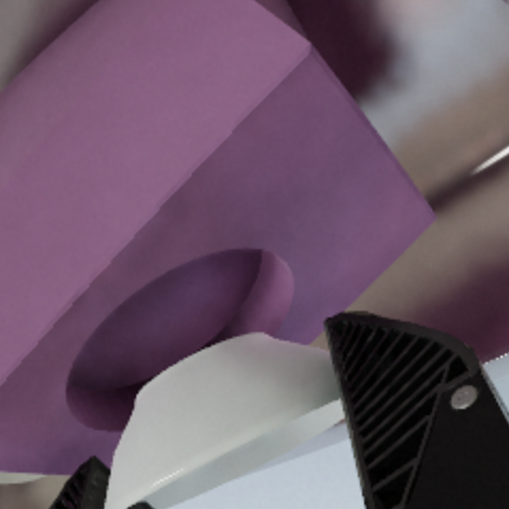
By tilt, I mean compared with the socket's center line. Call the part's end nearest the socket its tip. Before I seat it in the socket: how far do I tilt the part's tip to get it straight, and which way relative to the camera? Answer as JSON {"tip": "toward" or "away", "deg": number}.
{"tip": "away", "deg": 13}

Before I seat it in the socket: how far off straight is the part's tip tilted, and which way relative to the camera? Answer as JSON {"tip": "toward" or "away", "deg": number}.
{"tip": "toward", "deg": 13}

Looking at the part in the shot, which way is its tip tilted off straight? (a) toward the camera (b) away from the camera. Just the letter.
a

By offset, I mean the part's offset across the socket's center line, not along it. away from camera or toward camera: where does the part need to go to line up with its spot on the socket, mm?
toward camera, 3.0 mm

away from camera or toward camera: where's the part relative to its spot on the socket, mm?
away from camera, 3.0 mm

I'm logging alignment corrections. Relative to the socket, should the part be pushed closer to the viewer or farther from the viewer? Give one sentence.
It should be pushed closer to the viewer.

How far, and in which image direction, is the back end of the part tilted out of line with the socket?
8° to the left

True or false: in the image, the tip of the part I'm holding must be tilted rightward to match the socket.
False

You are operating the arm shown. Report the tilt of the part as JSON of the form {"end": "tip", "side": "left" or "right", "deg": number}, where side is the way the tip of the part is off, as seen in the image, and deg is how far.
{"end": "tip", "side": "right", "deg": 8}
